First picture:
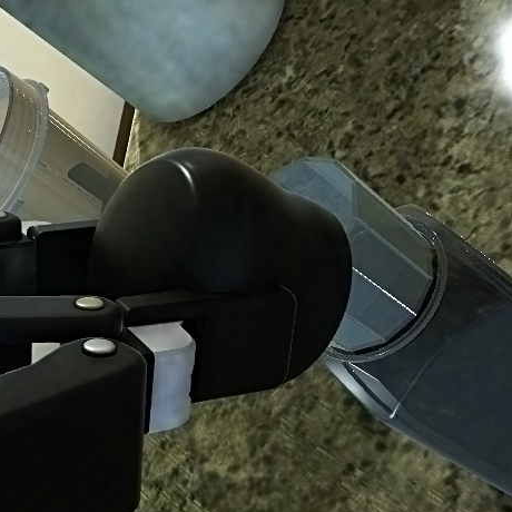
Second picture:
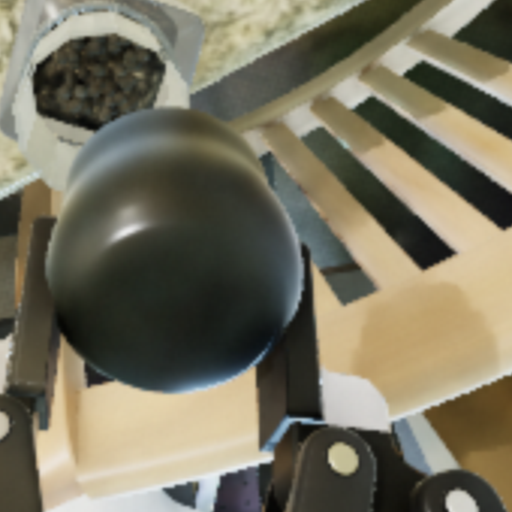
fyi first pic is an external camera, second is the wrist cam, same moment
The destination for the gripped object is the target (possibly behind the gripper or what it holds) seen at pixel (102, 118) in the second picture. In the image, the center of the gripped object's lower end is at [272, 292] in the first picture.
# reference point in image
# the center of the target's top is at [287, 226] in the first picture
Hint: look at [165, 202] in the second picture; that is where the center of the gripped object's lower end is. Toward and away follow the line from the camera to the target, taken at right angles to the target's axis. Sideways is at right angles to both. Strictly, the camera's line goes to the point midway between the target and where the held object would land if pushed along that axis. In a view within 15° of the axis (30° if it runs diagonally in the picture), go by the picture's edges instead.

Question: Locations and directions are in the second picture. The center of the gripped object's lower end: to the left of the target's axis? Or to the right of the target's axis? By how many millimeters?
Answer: 10.1 mm right
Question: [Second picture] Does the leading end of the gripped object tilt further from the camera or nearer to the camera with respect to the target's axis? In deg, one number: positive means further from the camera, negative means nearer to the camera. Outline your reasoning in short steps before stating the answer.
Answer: If it were straight, the gripped object would be seen about 21° from end-on
It's seen about 30° from end-on
Its back end leans 30 - 21 = 9° further from the camera, so its leading end points nearer to the camera
Answer: -9
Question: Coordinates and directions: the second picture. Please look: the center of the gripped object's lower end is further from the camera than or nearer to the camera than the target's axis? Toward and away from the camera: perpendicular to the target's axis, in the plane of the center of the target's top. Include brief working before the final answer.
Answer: The second picture: leading end at [165, 202], target at [102, 118]
The first picture: leading end at [272, 292], target at [287, 226]
Let g be the gap along the axis, d the offset away from the second picture's camera, and s the offset to the right in the second picture
s ≈ 10.1 mm
In the second picture it looks 19.7 mm out along the axis: 0.23 g + 0.96 d - 0.13 s = 19.7
In the first picture it looks -6.6 mm out along the axis: 0.73 g - 0.28 d - 0.62 s = -6.6
Solving: g = 7.3 mm, d = 20.1 mm
Answer: Further
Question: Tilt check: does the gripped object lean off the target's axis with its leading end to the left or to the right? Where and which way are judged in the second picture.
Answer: Right
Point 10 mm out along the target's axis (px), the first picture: [264, 209]
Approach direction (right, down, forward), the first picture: [0.72, 0.37, 0.59]
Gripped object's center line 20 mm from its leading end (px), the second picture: [170, 251]
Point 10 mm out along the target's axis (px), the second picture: [103, 129]
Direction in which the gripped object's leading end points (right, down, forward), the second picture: [-0.02, -0.51, 0.86]
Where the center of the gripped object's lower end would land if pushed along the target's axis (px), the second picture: [162, 192]
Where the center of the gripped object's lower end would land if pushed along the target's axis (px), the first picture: [290, 304]
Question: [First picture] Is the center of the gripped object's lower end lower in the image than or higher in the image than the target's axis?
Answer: Lower
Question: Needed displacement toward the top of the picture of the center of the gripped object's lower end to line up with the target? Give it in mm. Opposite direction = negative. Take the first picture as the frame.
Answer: +15.1
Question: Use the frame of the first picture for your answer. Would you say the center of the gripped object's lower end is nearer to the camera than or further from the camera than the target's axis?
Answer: Nearer
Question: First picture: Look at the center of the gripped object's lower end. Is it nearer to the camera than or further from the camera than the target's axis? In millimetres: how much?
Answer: 16.8 mm nearer
